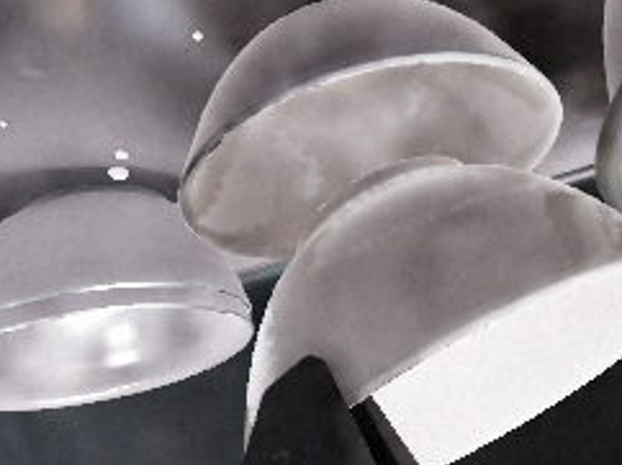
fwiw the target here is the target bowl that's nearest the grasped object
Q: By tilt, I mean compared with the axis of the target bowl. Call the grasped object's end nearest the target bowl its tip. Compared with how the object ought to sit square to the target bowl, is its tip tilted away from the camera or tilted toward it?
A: Away from the camera

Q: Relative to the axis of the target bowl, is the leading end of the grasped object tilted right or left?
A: left

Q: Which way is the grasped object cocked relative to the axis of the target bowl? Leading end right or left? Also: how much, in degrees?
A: 10.5° left
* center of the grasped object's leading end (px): (384, 216)
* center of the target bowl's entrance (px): (377, 179)
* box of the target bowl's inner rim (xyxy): [189, 64, 554, 257]
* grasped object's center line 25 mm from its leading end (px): (425, 294)
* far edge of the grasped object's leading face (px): (397, 253)
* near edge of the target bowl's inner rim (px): (348, 78)
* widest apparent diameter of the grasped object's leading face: 191 px
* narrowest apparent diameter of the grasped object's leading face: 87 px
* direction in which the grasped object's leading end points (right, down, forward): [-0.39, -0.67, 0.63]
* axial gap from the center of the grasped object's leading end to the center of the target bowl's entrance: 11.8 mm
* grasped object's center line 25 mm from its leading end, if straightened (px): (409, 303)
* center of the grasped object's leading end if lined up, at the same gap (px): (387, 215)
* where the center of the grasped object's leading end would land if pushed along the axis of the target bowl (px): (374, 179)
